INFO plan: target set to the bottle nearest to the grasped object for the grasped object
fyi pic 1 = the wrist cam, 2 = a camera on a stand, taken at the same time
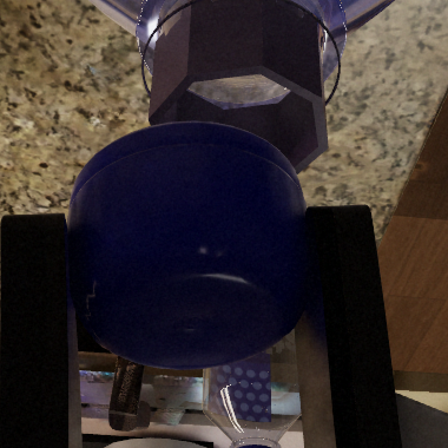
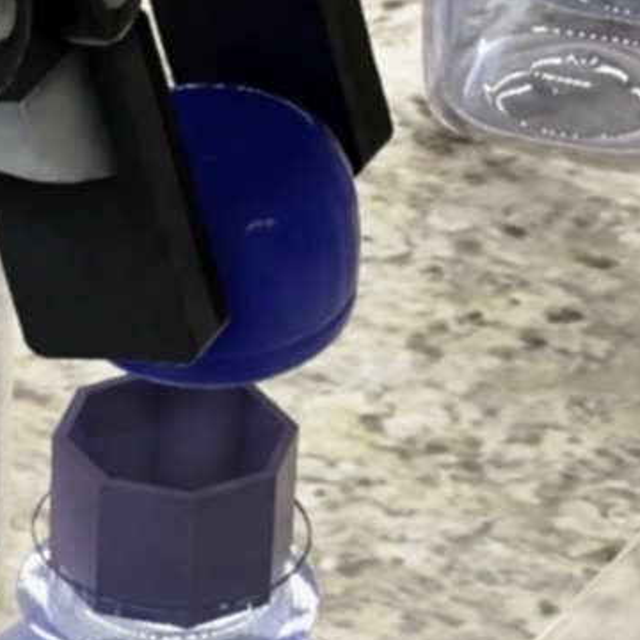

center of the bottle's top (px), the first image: [239, 134]
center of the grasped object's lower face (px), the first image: [185, 195]
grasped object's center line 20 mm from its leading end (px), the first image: [194, 320]
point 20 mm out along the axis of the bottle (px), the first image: [238, 245]
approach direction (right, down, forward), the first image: [0.03, -0.81, 0.59]
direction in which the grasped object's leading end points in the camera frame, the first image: [-0.06, -0.81, 0.58]
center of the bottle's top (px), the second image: [175, 431]
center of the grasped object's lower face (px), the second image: [210, 305]
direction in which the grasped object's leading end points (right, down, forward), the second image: [0.02, 0.76, 0.65]
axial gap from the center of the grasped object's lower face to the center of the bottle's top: 0.0118 m
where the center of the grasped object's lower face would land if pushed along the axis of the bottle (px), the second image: [205, 399]
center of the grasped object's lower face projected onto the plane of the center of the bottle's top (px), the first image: [189, 132]
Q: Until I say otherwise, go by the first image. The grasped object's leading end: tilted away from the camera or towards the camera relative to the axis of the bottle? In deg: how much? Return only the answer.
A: towards, 1°
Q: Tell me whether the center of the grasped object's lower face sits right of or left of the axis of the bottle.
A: left
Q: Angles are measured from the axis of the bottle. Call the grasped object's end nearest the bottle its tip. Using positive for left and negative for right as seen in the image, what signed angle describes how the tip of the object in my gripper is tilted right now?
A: 6°
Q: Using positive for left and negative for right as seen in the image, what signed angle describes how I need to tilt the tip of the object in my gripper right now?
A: -6°
